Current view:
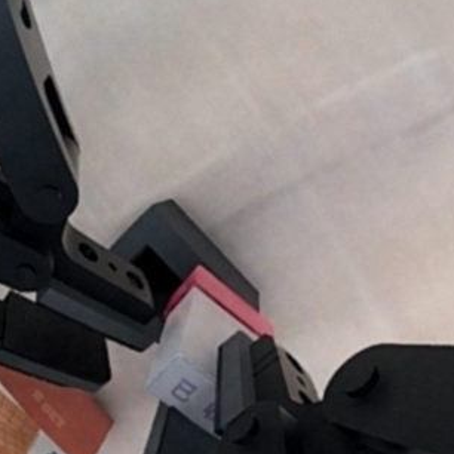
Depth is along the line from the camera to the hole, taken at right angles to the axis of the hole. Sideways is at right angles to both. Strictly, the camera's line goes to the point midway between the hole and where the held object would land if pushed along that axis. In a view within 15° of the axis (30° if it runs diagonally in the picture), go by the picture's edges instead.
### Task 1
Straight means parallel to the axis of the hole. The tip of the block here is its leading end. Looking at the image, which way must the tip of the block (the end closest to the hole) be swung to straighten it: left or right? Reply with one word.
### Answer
right

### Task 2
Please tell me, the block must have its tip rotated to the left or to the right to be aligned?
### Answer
To the right.

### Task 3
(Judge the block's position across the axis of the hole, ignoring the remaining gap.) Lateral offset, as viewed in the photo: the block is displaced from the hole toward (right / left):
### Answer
Right

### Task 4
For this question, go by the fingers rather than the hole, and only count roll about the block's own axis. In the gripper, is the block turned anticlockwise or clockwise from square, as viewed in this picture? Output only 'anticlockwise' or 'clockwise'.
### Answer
anticlockwise

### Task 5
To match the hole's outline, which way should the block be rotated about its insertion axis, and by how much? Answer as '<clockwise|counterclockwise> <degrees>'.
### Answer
clockwise 7

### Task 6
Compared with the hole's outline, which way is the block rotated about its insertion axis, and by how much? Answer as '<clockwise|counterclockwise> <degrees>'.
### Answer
counterclockwise 7

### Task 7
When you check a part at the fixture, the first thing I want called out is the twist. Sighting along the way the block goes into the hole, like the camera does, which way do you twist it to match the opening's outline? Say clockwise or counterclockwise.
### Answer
clockwise
